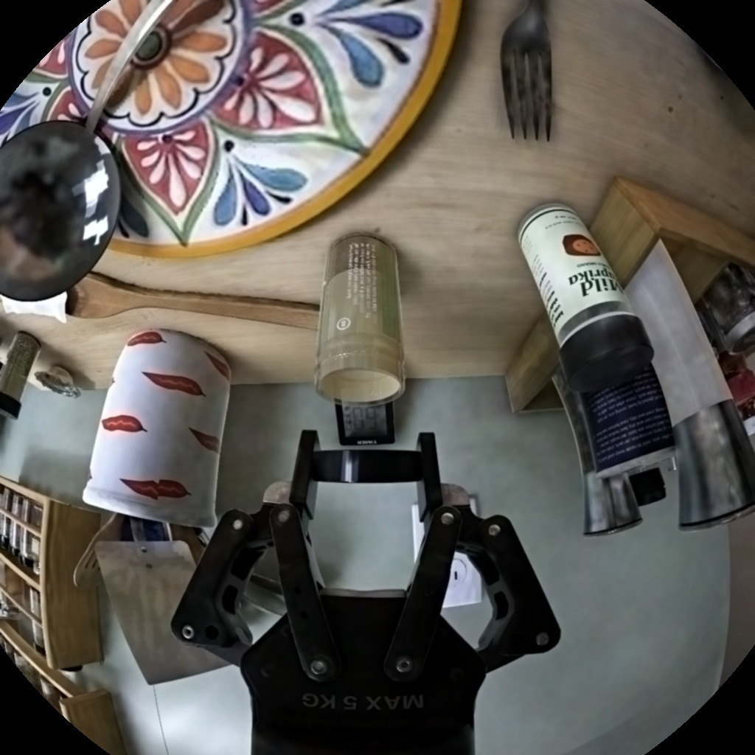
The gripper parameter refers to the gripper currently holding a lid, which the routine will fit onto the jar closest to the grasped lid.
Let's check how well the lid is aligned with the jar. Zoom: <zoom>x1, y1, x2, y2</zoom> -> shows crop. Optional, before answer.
<zoom>270, 320, 470, 520</zoom>
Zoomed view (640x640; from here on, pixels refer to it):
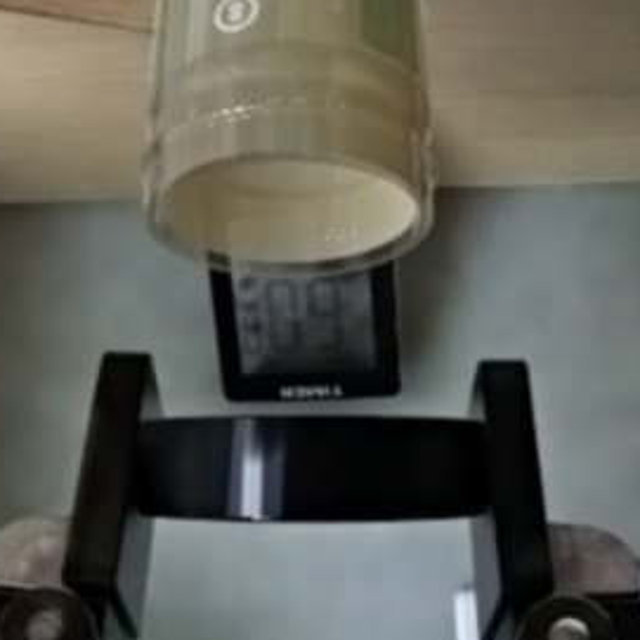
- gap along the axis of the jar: 32.9 mm
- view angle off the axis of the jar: 65 degrees
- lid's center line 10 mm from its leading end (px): (312, 496)
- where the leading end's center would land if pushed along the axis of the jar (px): (310, 220)
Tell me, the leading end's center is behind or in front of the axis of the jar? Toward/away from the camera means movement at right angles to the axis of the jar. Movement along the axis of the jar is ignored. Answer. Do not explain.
in front
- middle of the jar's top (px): (288, 224)
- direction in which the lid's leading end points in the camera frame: [-0.01, -0.96, 0.29]
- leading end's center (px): (311, 427)
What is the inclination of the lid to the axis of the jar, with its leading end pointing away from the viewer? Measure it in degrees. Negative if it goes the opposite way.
-10
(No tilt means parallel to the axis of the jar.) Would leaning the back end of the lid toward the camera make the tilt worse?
No
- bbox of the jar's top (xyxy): [144, 154, 434, 277]
